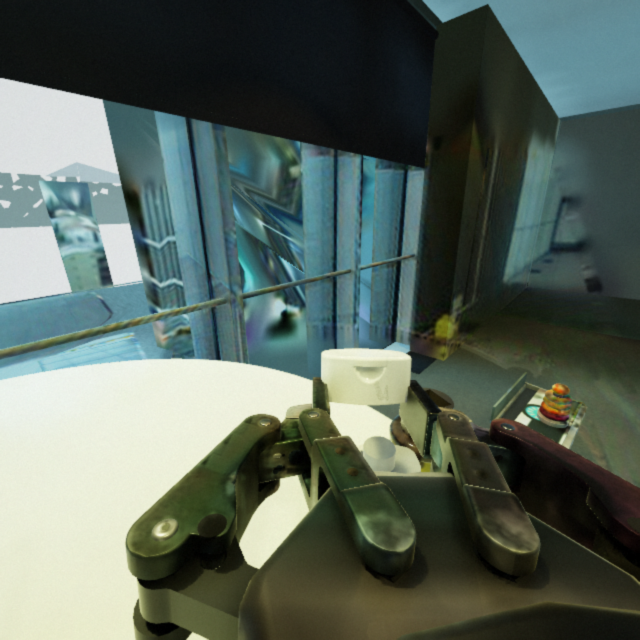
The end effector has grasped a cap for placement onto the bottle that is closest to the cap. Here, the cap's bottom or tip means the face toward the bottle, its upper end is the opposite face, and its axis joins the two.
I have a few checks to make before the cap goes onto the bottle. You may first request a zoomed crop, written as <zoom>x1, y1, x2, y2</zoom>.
<zoom>260, 310, 440, 490</zoom>
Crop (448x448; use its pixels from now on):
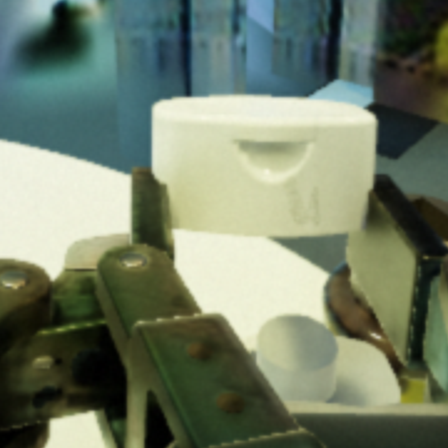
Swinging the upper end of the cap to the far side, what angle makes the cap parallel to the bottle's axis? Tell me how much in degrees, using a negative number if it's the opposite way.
-16
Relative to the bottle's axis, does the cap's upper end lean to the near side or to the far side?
Far side
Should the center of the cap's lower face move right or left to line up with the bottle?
Right
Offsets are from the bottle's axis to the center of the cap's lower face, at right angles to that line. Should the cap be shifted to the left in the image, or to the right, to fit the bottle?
It should be shifted to the right.
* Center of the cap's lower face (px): [258, 214]
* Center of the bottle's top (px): [297, 340]
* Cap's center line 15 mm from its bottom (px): [261, 145]
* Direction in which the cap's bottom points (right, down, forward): [-0.02, 1.00, 0.06]
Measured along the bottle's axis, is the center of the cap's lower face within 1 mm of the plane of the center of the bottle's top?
No
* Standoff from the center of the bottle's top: 32.4 mm
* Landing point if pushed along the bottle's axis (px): [256, 337]
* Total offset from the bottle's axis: 9.0 mm
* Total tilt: 16 degrees
